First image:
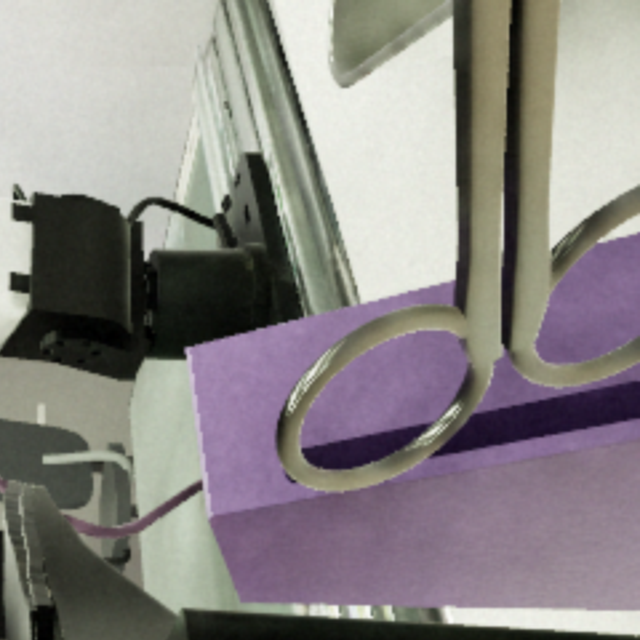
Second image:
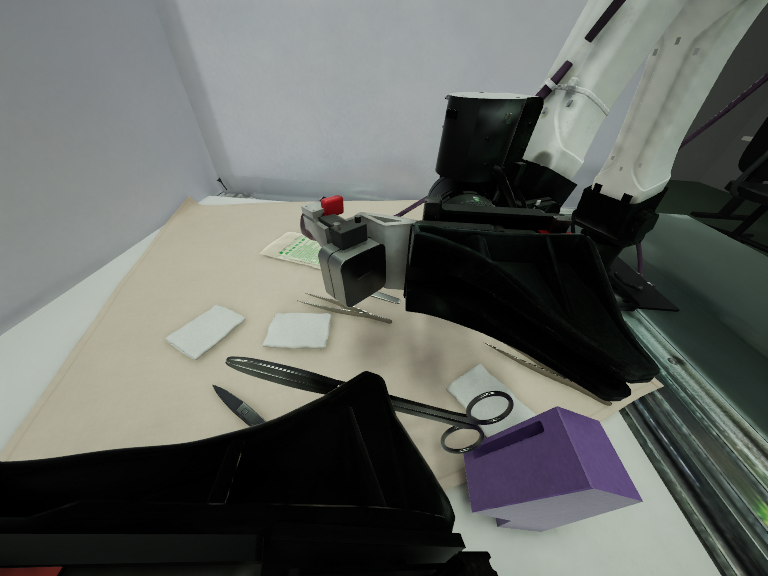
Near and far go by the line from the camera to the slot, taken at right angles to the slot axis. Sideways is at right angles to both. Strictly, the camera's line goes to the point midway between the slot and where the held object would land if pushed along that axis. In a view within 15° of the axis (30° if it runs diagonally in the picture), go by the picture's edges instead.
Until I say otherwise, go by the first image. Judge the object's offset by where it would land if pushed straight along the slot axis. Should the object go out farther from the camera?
Yes
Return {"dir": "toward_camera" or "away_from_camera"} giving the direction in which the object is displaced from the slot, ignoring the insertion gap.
{"dir": "toward_camera"}
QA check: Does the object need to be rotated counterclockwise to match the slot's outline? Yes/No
No
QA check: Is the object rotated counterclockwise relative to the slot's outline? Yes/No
Yes
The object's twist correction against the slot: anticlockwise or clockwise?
The twist correction is clockwise.
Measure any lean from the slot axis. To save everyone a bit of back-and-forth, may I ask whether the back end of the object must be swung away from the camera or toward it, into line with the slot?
Toward
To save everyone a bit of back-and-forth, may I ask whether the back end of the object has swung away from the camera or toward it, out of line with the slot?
Away
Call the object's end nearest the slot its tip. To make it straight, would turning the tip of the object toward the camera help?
No
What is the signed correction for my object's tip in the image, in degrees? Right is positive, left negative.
-3.1°
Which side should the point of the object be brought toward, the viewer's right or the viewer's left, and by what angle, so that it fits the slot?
The viewer's left, 3.1°
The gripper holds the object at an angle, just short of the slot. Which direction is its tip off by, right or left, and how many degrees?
Right, 3.1 degrees
